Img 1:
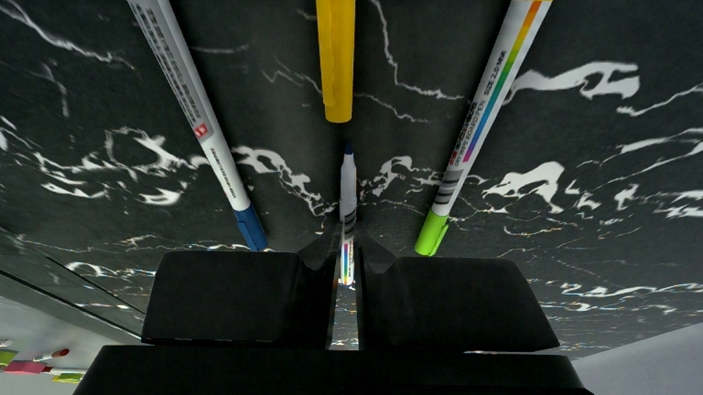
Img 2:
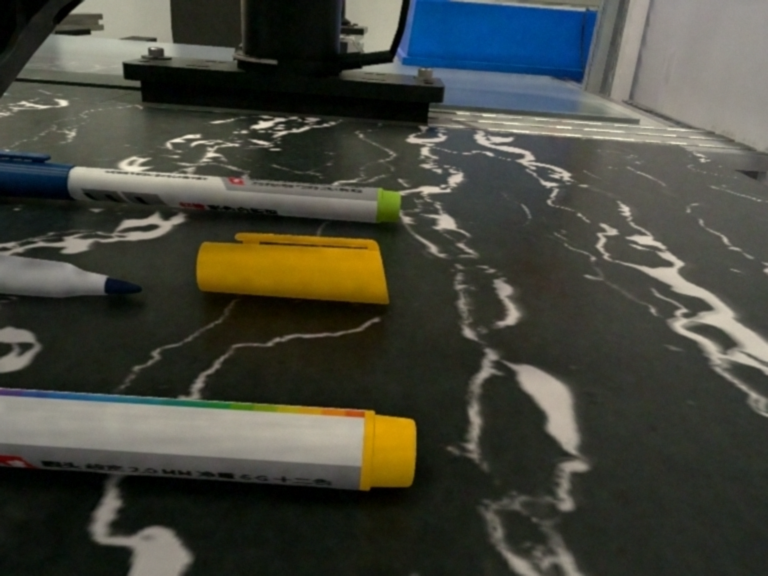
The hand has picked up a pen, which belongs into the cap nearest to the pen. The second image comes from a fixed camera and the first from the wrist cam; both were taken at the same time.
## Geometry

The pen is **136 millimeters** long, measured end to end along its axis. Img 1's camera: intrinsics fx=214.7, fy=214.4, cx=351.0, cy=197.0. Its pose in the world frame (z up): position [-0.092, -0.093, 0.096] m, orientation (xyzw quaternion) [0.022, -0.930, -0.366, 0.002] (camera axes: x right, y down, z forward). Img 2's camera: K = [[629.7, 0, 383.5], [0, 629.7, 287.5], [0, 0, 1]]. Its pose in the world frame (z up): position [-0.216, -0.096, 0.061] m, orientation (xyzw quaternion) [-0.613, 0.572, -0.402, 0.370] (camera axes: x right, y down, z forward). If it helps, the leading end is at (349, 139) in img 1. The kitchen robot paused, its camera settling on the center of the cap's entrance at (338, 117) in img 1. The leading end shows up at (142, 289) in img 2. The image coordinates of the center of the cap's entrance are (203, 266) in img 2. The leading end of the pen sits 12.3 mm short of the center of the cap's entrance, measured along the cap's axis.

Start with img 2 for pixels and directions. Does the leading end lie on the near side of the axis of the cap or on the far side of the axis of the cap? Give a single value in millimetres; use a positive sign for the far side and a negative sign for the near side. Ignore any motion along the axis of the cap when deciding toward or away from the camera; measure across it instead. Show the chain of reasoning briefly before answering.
Img 2: leading end at (142, 289), cap at (203, 266)
Img 1: leading end at (349, 139), cap at (338, 117)
Let g be the gap along the axis, d the offset away from img 2's camera, and s the offset downward in img 2
s ≈ 5.9 mm
In img 2 it looks 12.5 mm out along the axis: 0.97 g - 0.25 d + 0.01 s = 12.5
In img 1 it looks 4.7 mm across the axis (right is positive): -0.88 d + 0.47 s = 4.7
Solving: g = 12.3 mm, d = -2.2 mm
So: -2.2
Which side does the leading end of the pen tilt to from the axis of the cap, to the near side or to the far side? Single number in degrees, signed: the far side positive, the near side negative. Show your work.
Leading end at (142, 289)
20 mm back along its center line: (49, 279)
If it were straight, that would be at (49, 284)
The difference has a component of 0.9 px to the near side
At about 2.31 px/mm, that's 0.9 / 2.31 = 0.4 mm
Its rear end leans asin(0.4 / 20) = 1° that way, so its leading end points to the far side
So: +1
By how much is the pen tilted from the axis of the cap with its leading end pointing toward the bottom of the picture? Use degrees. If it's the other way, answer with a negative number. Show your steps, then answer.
Leading end at (142, 289)
20 mm back along its center line: (49, 279)
If it were straight, that would be at (49, 284)
The difference has a component of 4.7 px toward the top of the picture
At about 4.59 px/mm, that's 4.7 / 4.59 = 1.0 mm
Its rear end leans asin(1.0 / 20) = 3° that way, so its leading end points toward the bottom of the picture
So: +3
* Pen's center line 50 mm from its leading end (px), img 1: (348, 213)
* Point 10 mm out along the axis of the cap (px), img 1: (339, 138)
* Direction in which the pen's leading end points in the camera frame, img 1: [0.02, -0.76, -0.64]
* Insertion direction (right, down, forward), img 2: [1.00, 0.06, 0.03]
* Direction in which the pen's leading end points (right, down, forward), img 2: [0.99, 0.11, 0.05]
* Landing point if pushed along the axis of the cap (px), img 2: (198, 292)
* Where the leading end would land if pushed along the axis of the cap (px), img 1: (349, 113)
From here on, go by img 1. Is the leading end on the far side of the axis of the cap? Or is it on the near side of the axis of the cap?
Far side
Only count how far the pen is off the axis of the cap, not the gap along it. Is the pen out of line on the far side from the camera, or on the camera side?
On the far side from the camera, 4.2 mm.
